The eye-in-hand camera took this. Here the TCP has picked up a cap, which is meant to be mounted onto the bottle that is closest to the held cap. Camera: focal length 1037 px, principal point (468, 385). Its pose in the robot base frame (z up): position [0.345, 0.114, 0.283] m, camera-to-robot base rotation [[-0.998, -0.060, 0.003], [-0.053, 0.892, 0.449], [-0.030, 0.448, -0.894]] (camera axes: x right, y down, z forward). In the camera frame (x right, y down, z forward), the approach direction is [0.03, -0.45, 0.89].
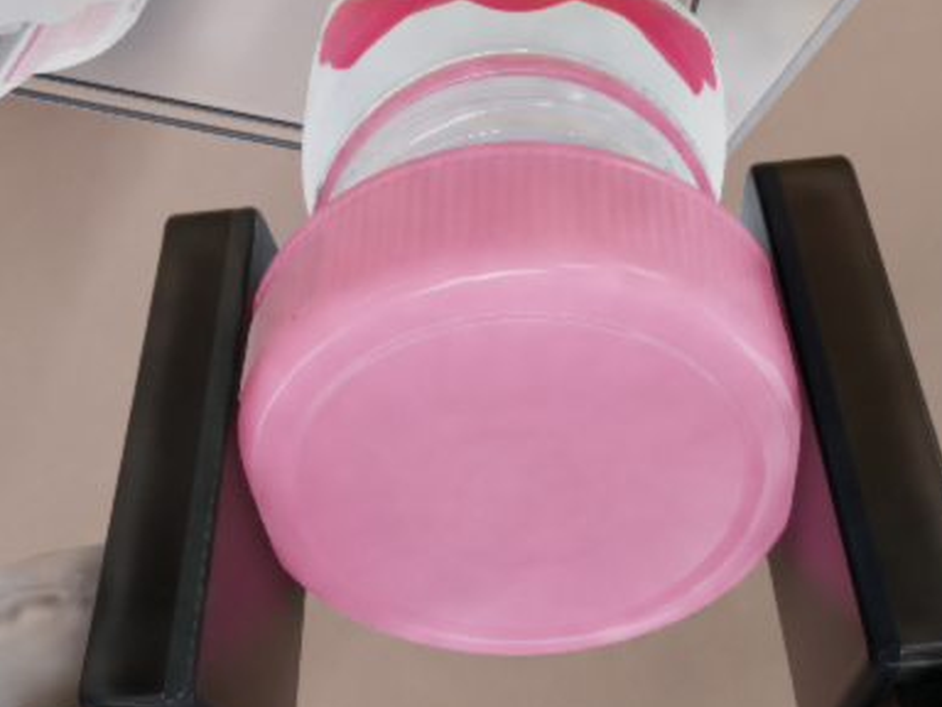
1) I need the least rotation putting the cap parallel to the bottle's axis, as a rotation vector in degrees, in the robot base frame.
[15, 2, 0]
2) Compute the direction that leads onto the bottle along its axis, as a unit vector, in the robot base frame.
[0.00, 0.00, -1.00]
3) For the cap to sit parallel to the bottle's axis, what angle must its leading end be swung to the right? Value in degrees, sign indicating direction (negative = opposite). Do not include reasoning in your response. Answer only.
1
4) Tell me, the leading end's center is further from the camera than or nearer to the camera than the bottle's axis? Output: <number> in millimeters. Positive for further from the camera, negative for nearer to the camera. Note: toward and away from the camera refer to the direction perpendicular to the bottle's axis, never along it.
-0.4
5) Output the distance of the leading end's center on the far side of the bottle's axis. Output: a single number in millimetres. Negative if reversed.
-0.4
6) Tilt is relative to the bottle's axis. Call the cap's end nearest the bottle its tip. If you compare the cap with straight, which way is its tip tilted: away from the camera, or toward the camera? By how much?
Toward the camera, 15 degrees
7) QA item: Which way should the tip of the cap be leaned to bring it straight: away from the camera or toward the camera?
The tip should be leaned 15° away from the camera.
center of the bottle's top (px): (515, 322)
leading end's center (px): (516, 382)
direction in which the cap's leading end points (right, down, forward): [0.01, -0.67, 0.75]
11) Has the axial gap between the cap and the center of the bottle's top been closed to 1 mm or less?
no
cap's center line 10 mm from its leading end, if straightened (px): (517, 448)
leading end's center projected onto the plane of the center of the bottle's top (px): (514, 318)
